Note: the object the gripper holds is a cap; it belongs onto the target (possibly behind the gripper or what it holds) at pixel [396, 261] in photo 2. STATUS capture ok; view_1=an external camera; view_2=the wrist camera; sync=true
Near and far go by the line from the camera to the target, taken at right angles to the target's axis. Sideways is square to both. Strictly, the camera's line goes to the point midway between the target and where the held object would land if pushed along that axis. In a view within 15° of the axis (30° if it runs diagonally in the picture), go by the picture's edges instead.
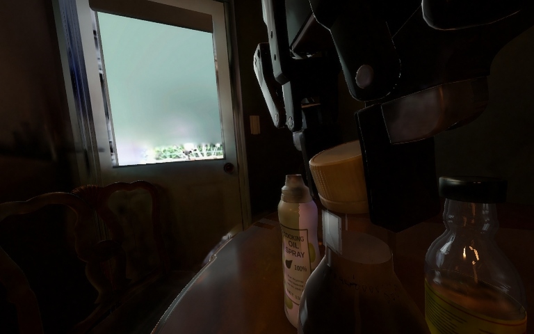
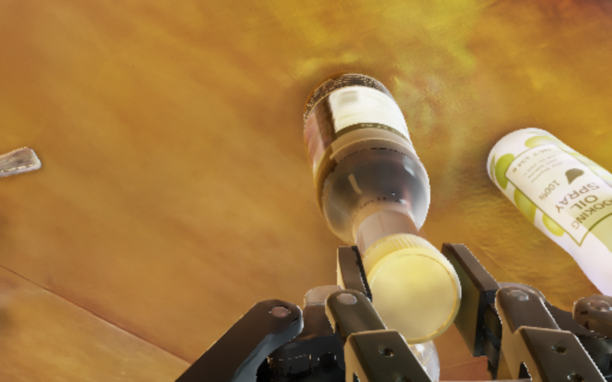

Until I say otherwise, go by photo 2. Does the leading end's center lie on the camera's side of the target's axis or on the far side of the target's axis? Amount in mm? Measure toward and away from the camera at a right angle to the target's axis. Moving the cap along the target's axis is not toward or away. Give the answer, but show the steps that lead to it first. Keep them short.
Photo 2: leading end at (400, 279), target at (396, 261)
Photo 1: leading end at (359, 191), target at (355, 208)
Let g be the gap along the axis, d the offset away from photo 2's camera, and s the offset to the right in photo 2
s ≈ -0.5 mm
In photo 2 it looks 6.4 mm out along the axis: 0.58 g + 0.82 d = 6.4
In photo 1 it looks 7.4 mm out along the axis: 0.95 g + 0.28 d + 0.15 s = 7.4
Solving: g = 7.0 mm, d = 2.8 mm
Answer: far side, 2.8 mm
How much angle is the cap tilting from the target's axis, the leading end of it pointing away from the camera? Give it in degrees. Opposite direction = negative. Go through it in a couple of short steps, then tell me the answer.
If it were straight, the cap would be seen about 37° from end-on
It's seen about 20° from end-on
Its tail end leans 37 - 20 = 17° towards the camera, so its leading end points away from the camera
Answer: 17
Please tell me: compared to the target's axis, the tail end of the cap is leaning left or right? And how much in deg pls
right, 5°
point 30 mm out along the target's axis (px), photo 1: (353, 139)
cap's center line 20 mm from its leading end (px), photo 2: (412, 298)
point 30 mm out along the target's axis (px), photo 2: (414, 315)
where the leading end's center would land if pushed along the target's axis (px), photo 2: (396, 268)
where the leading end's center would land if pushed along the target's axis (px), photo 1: (359, 207)
